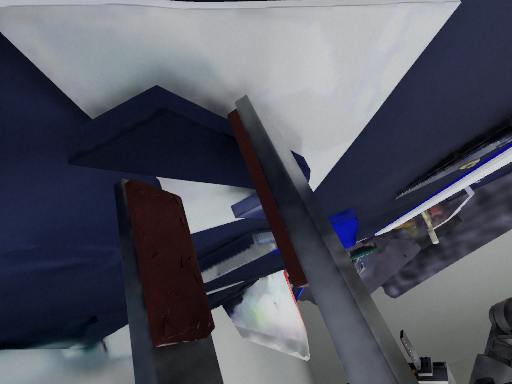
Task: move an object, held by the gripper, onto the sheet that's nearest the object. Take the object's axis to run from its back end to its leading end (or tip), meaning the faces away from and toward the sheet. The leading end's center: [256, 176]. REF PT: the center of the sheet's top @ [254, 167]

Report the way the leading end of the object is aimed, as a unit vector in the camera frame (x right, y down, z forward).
[-0.39, -0.87, 0.30]

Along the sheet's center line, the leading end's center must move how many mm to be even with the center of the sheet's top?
8 mm

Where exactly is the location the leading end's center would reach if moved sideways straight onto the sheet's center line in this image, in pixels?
[260, 182]

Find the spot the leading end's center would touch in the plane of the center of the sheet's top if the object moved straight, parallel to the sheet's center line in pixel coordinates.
[250, 160]

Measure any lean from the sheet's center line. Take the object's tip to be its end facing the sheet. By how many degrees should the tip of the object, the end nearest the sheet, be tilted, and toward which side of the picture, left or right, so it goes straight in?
3° to the right

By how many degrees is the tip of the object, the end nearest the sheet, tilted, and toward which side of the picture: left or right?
3° to the left

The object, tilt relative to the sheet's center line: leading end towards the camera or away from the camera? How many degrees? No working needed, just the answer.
towards, 1 degree

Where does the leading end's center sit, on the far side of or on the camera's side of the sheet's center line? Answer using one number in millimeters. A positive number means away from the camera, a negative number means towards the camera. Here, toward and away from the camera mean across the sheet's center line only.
-8

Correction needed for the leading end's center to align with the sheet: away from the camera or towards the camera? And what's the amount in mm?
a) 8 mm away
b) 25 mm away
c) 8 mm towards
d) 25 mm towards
a

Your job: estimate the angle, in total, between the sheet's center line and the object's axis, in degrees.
4 degrees
